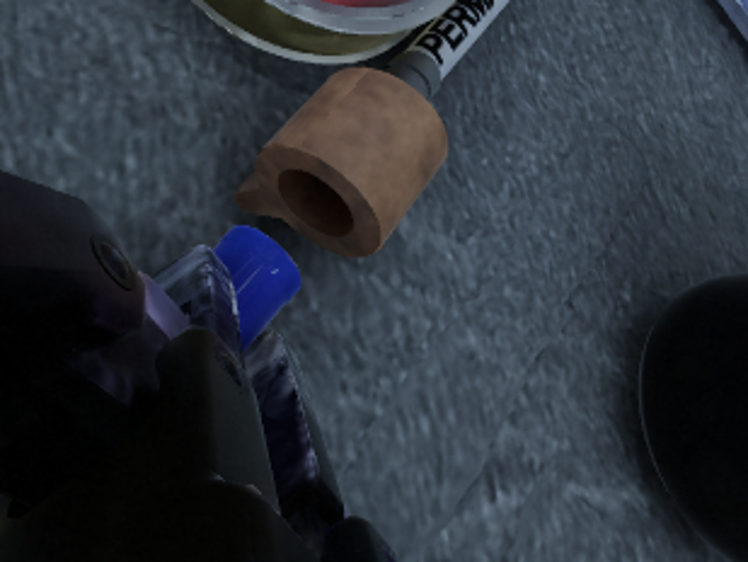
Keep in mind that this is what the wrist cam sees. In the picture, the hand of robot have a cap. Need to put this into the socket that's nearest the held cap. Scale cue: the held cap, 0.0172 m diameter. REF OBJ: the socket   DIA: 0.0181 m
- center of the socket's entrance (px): (314, 203)
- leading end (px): (266, 256)
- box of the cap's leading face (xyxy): [232, 222, 304, 289]
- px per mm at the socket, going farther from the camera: 2.4
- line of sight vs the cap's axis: 67°
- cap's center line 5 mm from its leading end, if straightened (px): (250, 274)
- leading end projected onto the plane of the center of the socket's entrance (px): (309, 205)

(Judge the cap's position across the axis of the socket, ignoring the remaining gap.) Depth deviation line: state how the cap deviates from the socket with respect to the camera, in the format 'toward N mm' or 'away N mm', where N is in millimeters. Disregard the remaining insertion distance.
away 1.7 mm

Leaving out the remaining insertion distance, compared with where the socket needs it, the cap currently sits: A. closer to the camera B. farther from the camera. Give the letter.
B
